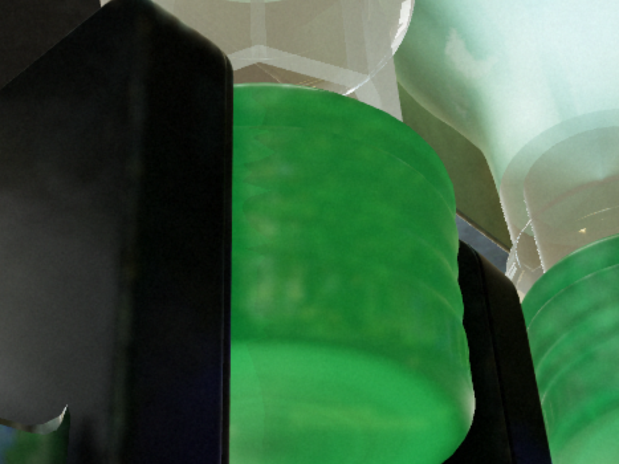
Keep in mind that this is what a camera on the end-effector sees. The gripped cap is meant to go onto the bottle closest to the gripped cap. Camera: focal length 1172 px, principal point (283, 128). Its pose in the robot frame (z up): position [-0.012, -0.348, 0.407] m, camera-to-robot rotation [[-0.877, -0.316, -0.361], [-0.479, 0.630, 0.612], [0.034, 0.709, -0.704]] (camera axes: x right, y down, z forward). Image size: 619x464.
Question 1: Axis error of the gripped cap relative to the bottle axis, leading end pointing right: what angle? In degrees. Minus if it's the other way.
1
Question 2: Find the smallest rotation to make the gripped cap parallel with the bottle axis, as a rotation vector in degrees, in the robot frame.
[5, 1, 0]
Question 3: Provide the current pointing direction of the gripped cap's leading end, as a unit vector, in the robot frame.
[0.02, -0.09, -1.00]
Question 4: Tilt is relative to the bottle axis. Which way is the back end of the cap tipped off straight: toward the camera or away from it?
The back end is tipped away from the camera.
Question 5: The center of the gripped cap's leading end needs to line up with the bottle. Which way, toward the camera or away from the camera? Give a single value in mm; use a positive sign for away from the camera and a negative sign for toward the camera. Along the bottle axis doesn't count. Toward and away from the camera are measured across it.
0.2
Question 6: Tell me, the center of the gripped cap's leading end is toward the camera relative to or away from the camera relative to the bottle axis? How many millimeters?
toward, 0.2 mm
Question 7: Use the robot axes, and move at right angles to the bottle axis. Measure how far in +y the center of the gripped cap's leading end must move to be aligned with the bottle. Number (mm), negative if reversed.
0.2
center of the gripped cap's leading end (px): (262, 191)
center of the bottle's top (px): (262, 155)
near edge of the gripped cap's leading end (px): (258, 66)
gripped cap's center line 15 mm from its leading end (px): (262, 393)
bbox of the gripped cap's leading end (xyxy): [76, 67, 447, 288]
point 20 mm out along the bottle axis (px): (270, 404)
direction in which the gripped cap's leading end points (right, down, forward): [-0.01, -0.77, 0.64]
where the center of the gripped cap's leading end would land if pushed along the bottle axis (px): (261, 152)
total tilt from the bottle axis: 6°
